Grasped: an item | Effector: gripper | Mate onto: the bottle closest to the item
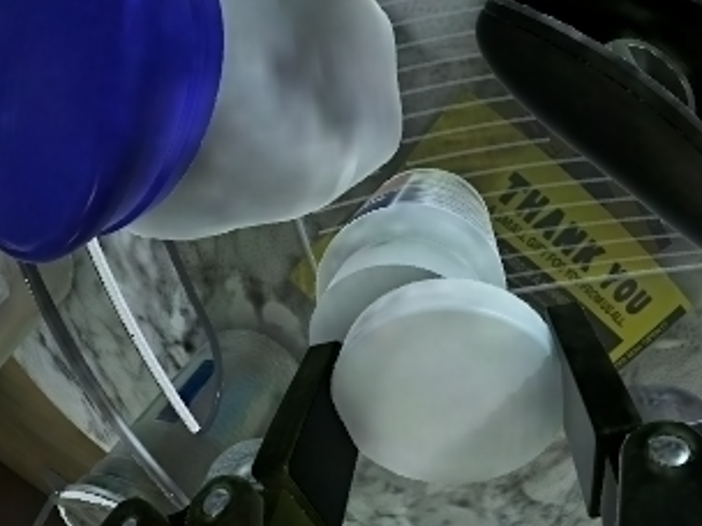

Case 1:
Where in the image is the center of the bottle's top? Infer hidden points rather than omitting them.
[398, 352]
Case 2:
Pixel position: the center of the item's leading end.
[450, 378]
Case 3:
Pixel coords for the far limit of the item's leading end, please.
[439, 450]
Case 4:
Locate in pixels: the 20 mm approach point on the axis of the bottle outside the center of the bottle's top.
[386, 416]
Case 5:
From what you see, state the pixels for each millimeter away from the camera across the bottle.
3.8
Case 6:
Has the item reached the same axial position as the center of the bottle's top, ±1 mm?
no
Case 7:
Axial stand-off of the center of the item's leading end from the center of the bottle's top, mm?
4.5 mm
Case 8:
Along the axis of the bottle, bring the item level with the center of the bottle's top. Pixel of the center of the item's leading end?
[450, 365]
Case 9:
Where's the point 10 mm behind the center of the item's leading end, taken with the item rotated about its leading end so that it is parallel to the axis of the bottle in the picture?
[449, 410]
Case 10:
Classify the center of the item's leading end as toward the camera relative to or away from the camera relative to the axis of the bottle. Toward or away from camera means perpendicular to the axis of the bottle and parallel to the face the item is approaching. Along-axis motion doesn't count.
away
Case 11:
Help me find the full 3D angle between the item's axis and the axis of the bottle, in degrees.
1
